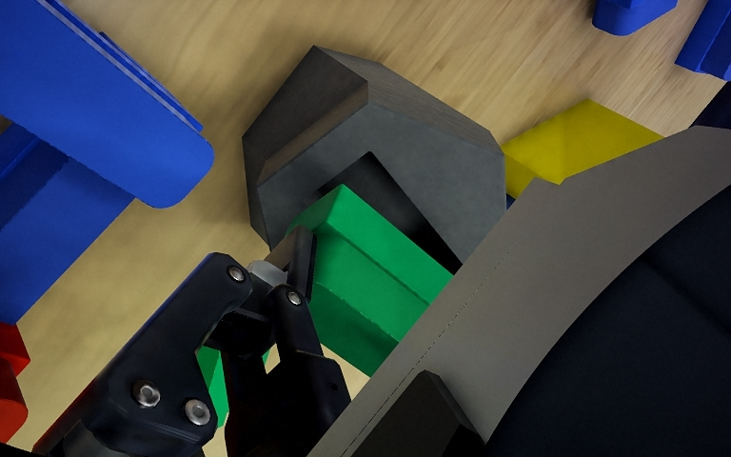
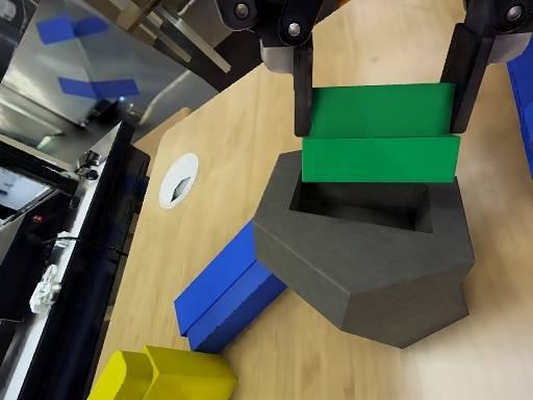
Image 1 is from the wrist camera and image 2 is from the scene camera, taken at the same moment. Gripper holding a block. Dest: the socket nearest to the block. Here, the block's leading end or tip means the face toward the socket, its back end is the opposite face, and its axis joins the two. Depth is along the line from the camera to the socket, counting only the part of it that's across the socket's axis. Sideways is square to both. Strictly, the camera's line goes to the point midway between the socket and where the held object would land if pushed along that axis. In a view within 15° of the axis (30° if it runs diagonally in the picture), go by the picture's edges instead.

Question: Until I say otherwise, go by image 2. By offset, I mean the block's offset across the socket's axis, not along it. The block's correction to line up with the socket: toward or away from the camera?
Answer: Toward
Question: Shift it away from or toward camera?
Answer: Toward
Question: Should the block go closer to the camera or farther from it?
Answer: Closer
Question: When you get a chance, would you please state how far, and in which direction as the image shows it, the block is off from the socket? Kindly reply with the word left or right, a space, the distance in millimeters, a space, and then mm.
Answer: right 2.1 mm
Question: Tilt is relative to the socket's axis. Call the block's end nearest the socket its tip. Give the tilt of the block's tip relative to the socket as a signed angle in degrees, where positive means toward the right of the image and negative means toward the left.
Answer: +8°
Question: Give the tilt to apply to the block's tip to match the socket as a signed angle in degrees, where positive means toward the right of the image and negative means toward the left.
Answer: -8°
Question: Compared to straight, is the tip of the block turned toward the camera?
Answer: Yes
